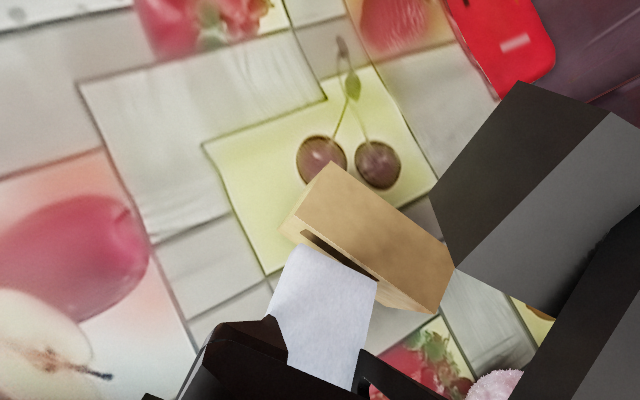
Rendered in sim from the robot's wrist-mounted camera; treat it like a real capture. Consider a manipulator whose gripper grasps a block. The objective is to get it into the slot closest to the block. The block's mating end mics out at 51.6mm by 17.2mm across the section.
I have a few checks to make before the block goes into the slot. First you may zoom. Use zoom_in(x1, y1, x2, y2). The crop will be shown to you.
zoom_in(220, 150, 470, 400)
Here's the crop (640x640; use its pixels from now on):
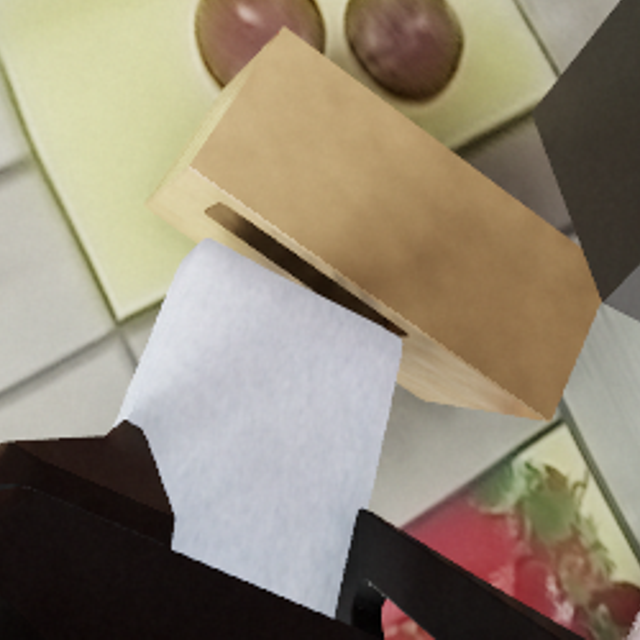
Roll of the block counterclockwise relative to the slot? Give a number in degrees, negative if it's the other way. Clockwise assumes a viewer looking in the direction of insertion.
0
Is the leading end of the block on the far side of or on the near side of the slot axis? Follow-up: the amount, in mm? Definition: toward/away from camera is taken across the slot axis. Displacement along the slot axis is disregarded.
Unclear from this view: somewhere between 8.0 mm to the near side and 3.0 mm to the far side. A closer look or another angle would help.
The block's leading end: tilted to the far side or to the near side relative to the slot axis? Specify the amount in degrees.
14° to the far side
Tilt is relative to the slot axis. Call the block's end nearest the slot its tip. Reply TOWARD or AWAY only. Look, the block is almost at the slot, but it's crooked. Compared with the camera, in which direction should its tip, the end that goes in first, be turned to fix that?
TOWARD
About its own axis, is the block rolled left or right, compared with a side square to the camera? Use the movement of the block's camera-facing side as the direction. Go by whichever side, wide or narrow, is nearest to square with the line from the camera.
Right
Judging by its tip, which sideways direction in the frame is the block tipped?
Left
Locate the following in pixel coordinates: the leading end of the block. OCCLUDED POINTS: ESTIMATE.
(293, 296)
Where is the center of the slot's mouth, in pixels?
(304, 272)
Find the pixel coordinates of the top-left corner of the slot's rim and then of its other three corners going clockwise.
(200, 211), (220, 200), (414, 337), (377, 336)
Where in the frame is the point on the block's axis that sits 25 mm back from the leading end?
(260, 402)
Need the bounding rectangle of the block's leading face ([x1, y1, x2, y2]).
[181, 231, 408, 353]
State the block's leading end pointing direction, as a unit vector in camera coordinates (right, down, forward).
[0.30, -0.75, 0.58]
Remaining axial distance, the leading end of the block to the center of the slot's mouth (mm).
6.0 mm
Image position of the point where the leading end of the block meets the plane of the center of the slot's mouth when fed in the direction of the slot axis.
(306, 273)
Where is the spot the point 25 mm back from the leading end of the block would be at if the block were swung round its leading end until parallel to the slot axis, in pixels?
(235, 396)
